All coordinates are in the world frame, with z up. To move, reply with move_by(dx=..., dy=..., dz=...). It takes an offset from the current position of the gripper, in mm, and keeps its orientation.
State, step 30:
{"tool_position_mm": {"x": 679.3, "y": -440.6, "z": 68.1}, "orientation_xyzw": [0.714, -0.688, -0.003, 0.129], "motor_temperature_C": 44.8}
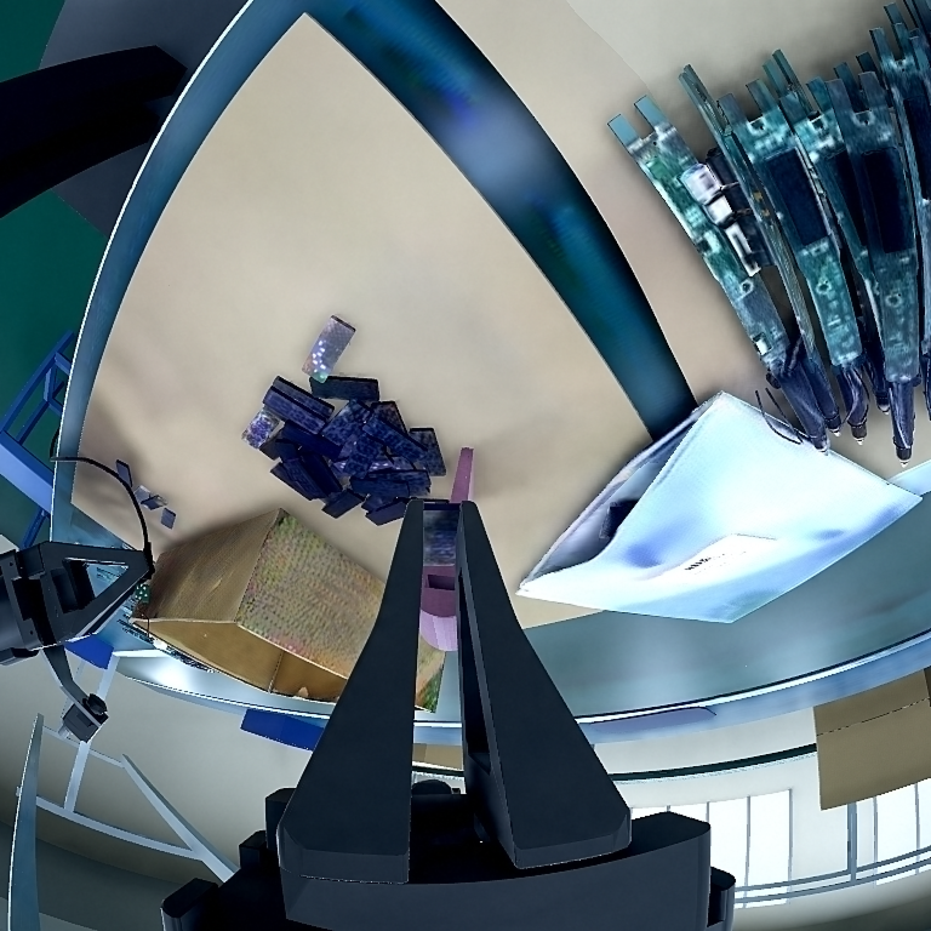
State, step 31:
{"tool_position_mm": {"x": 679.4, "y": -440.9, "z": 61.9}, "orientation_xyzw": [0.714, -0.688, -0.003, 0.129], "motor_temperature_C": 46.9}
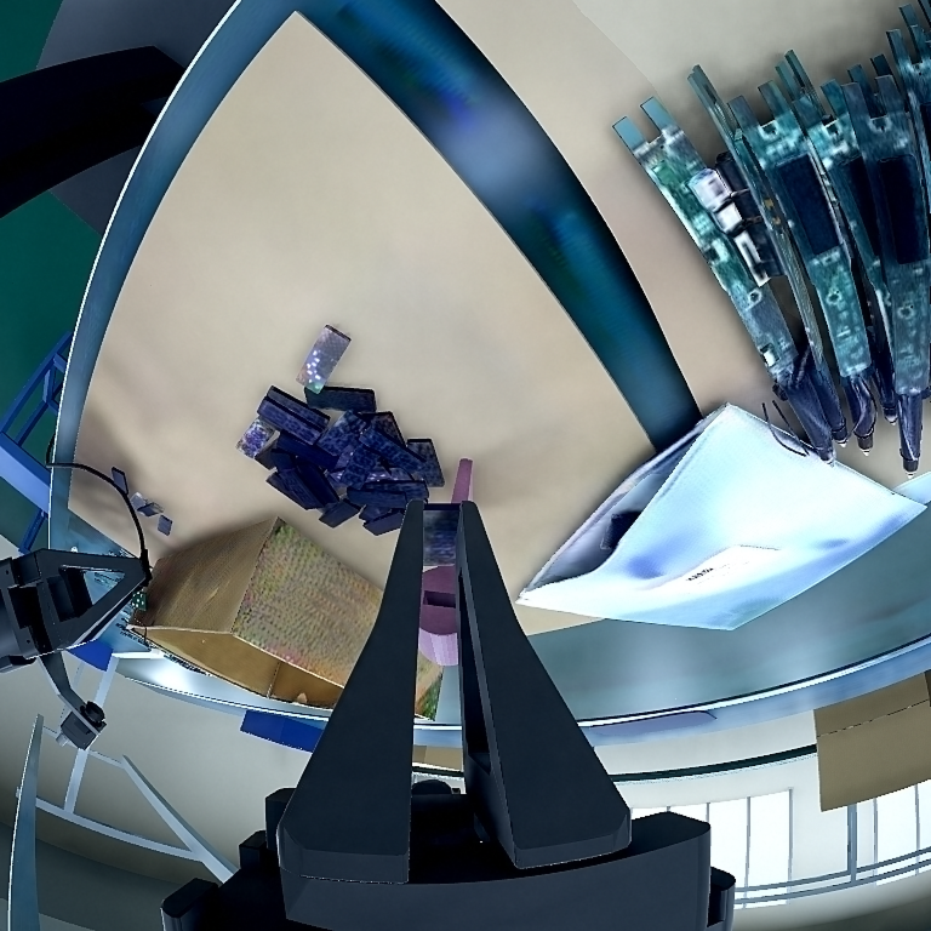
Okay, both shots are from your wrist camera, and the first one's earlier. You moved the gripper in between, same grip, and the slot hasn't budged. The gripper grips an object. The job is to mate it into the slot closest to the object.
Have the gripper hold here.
move_by(dx=0.0, dy=0.0, dz=0.0)
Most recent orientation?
[0.714, -0.688, -0.003, 0.129]
